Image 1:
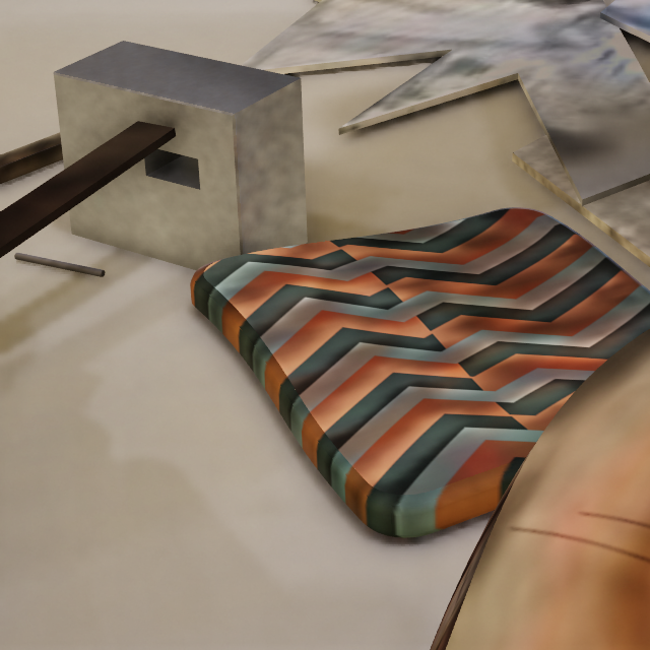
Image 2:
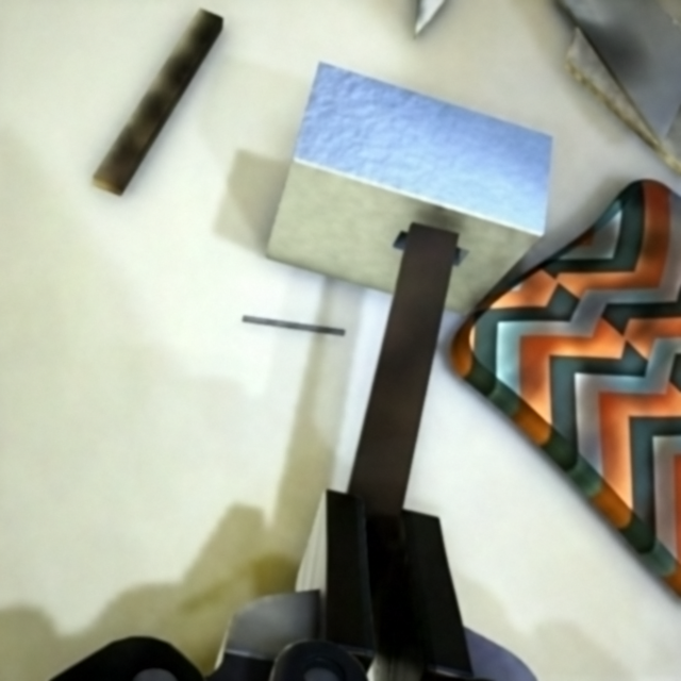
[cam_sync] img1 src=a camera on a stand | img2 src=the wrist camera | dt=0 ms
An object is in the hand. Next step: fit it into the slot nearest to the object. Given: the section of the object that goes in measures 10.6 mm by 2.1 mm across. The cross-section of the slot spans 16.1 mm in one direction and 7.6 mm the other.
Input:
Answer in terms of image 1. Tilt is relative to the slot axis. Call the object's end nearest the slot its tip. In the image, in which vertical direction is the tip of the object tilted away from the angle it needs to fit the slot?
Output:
Up
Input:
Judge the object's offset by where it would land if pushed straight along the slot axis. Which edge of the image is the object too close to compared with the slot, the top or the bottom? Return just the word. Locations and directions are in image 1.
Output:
top
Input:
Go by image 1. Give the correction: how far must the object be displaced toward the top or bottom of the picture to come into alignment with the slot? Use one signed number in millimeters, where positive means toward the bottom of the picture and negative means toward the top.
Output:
+9.4 mm
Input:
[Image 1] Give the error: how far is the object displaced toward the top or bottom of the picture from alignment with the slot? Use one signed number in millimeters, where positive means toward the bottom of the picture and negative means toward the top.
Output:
-9.4 mm
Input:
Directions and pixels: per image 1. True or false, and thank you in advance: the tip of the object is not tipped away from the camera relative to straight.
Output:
True
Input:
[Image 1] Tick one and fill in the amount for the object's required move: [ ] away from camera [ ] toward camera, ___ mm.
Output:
Away from camera, 3.3 mm
